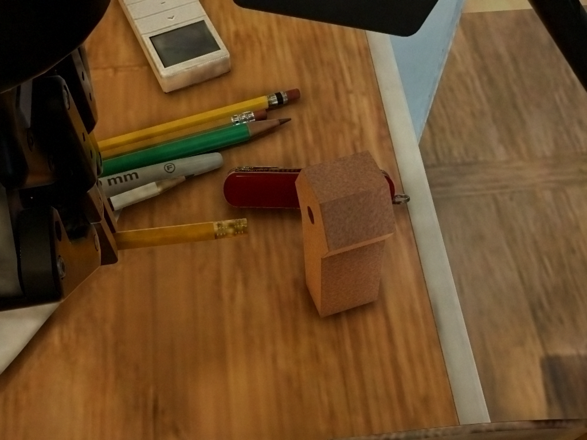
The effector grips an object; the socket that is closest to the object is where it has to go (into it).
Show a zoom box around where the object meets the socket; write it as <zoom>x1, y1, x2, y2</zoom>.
<zoom>160, 120, 350, 310</zoom>
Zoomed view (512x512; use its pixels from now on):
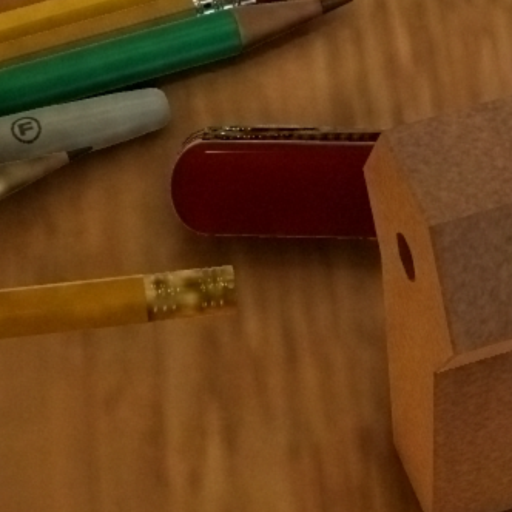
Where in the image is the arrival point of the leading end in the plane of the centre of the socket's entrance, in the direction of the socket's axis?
[406, 239]
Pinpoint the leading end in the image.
[234, 289]
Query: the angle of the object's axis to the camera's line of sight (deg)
86
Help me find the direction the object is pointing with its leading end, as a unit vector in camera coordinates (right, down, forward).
[0.99, -0.11, 0.13]
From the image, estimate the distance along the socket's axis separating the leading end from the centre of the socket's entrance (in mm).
27.7
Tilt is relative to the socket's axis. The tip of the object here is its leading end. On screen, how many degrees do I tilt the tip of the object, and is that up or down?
10°, up
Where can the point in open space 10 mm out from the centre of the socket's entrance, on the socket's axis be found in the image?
[345, 274]
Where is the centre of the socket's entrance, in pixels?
[406, 257]
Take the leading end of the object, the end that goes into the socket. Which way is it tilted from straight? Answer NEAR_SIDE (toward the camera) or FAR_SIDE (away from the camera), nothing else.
NEAR_SIDE
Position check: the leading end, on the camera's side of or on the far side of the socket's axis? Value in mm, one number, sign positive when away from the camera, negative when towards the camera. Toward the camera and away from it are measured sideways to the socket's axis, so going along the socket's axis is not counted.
-3.6
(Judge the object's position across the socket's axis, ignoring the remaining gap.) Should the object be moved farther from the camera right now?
Yes
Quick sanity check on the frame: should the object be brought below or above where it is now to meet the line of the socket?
Below
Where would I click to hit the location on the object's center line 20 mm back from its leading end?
[101, 303]
